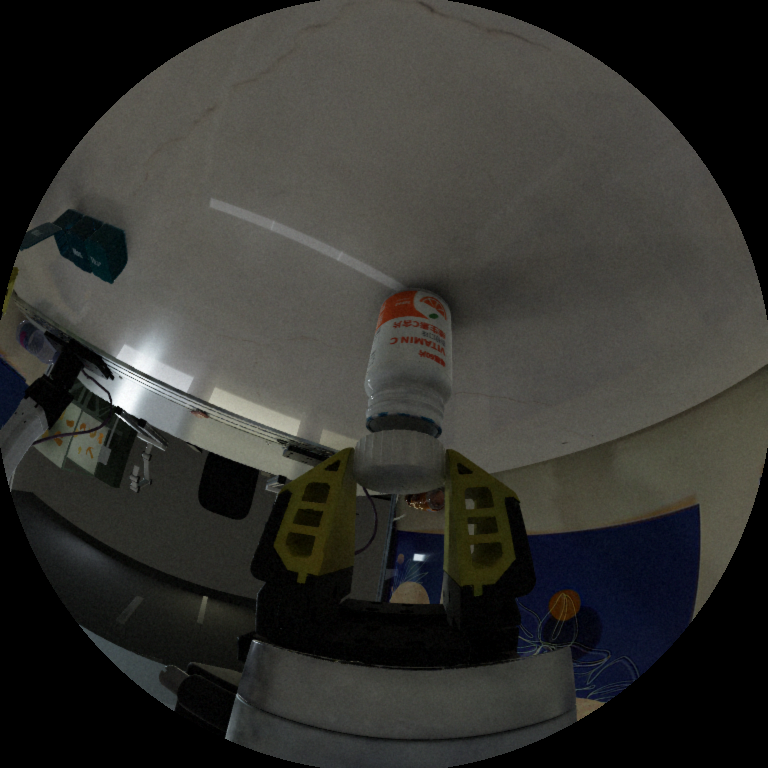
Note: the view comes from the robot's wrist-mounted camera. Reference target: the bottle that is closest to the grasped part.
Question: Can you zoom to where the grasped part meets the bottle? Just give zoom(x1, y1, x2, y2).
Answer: zoom(310, 370, 460, 520)
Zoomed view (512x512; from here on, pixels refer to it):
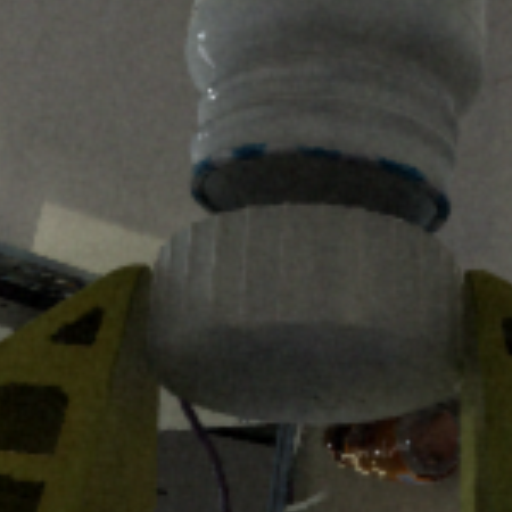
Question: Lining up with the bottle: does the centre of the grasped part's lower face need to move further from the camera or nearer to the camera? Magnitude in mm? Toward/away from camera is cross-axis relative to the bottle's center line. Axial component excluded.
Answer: 6 mm nearer
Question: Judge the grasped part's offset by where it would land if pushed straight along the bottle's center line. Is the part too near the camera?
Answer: No
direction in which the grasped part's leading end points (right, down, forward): [0.06, -0.76, 0.64]
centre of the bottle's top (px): (318, 207)
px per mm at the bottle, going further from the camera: 2.7
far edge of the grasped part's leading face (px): (301, 336)
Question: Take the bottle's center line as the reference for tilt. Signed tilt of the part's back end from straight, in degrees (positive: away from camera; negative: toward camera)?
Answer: -9.2°
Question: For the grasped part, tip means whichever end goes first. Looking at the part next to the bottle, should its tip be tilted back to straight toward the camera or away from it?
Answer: Its tip should be tilted back toward the camera.
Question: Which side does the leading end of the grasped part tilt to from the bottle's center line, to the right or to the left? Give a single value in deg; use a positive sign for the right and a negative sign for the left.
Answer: -4.5
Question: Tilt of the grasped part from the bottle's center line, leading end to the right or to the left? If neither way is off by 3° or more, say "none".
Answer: left
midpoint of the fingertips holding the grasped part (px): (308, 264)
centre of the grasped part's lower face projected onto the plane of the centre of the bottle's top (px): (314, 222)
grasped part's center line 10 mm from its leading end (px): (304, 345)
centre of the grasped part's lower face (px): (307, 278)
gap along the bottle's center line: 8 mm
